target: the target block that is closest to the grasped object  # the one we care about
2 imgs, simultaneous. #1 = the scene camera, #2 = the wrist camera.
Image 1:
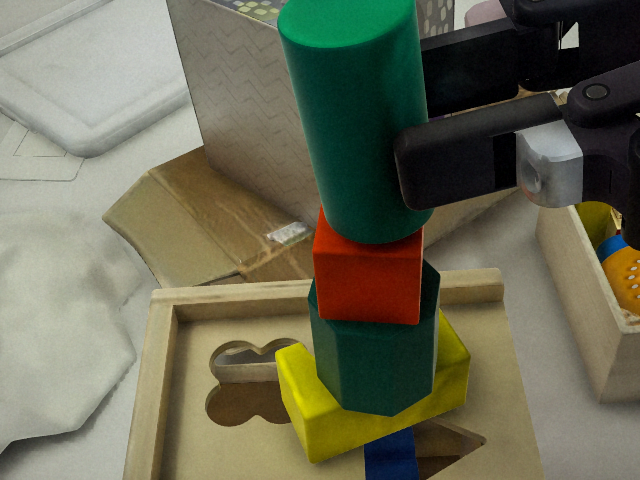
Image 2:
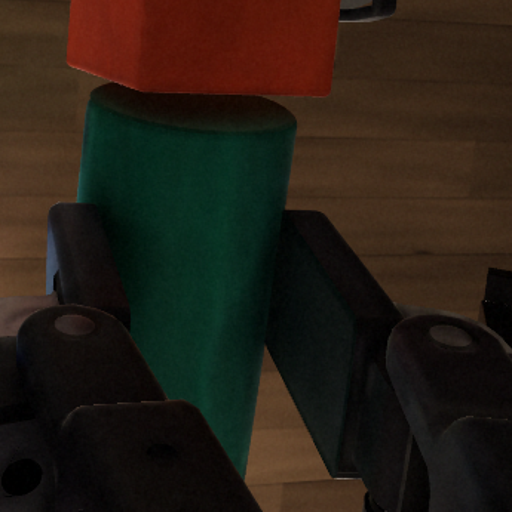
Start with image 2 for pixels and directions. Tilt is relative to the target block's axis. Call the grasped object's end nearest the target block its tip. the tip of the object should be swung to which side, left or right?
left
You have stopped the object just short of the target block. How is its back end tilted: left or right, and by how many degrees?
Left, 2°
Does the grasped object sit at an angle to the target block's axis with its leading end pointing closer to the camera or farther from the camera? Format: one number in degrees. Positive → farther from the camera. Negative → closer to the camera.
-7
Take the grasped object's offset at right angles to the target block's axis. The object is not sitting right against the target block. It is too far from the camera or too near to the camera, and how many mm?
Too near to the camera, by 3 mm.
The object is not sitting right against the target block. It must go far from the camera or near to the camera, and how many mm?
Far from the camera, by 3 mm.
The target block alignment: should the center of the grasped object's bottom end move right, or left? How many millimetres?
0 mm
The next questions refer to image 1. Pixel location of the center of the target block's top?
[370, 213]
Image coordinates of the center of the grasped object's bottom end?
[380, 204]
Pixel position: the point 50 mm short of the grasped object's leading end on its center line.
[350, 46]
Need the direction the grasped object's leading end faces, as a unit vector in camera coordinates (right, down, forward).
[0.19, 0.68, 0.71]
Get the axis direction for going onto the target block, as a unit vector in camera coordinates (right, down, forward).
[0.06, 0.70, 0.71]
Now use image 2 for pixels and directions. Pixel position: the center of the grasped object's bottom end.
[191, 102]
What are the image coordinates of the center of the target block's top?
[190, 82]
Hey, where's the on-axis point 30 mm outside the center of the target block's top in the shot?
[172, 275]
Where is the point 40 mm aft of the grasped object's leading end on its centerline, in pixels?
[161, 348]
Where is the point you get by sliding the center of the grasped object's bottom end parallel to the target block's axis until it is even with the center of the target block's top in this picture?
[193, 84]
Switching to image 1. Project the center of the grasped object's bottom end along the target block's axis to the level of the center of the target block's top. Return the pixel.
[380, 211]
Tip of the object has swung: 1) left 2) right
2
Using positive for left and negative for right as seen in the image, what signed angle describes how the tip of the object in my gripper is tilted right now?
-7°
